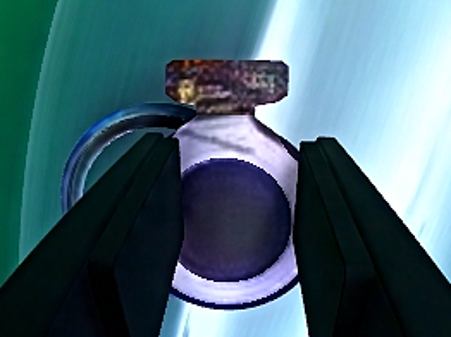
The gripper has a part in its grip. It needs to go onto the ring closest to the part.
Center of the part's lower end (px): (225, 189)
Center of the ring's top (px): (156, 210)
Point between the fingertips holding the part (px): (238, 190)
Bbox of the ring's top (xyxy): [58, 104, 261, 300]
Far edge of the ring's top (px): (141, 298)
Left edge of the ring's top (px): (58, 187)
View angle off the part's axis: 15.2°
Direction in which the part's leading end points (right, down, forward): [-0.05, -0.24, 0.97]
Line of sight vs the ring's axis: 22.1°
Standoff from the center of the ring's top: 5.2 mm
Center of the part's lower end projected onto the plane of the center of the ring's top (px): (225, 182)
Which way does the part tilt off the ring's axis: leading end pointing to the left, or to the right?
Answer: Right
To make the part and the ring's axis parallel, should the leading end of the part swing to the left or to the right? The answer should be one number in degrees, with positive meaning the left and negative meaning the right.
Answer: 4.8
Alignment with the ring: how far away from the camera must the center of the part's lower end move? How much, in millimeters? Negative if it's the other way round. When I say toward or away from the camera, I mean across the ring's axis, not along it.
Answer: 10.4
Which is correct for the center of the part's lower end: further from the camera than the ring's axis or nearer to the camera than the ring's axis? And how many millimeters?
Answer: Nearer, 10.4 mm
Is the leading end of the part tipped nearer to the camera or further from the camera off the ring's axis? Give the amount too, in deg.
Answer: Further, 1.0°
